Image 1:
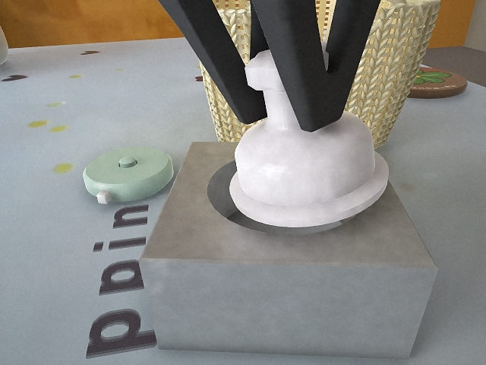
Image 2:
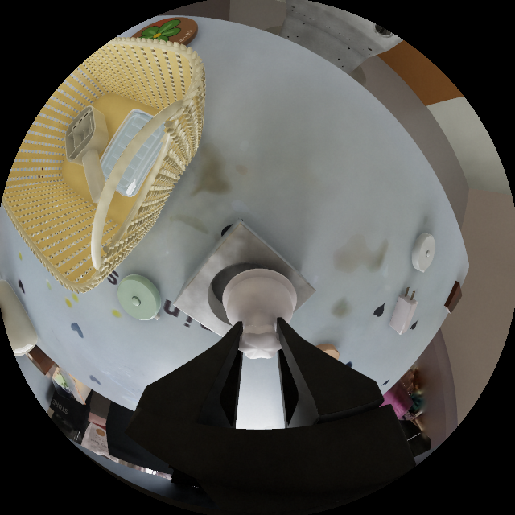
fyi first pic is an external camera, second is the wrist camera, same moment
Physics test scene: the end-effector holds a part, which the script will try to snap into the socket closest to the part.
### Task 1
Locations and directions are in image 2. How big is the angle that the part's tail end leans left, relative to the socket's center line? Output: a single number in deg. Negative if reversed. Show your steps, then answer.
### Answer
Leading end at (259, 300)
30 mm back along its center line: (259, 330)
If it were straight, that would be at (266, 326)
The difference has a component of 8.0 px left
At about 1.72 px/mm, that's 8.0 / 1.72 = 4.7 mm
Its tail end leans asin(4.7 / 30) = 9° that way, so its leading end points right
Answer: 9
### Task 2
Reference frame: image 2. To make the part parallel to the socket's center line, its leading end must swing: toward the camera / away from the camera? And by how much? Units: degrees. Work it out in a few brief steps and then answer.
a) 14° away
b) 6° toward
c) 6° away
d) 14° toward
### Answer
Leading end at (259, 300)
30 mm back along its center line: (259, 330)
If it were straight, that would be at (266, 326)
The difference has a component of 3.7 px away from the camera
At about 1.27 px/mm, that's 3.7 / 1.27 = 2.9 mm
Its tail end leans asin(2.9 / 30) = 6° that way, so its leading end points toward the camera
Answer: c
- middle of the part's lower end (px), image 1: (306, 180)
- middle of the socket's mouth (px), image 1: (284, 185)
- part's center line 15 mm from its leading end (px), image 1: (300, 141)
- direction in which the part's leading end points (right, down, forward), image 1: [0.21, 0.86, 0.47]
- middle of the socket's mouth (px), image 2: (246, 298)
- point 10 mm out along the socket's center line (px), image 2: (247, 305)
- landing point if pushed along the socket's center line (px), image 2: (258, 296)
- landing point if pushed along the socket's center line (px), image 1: (305, 195)
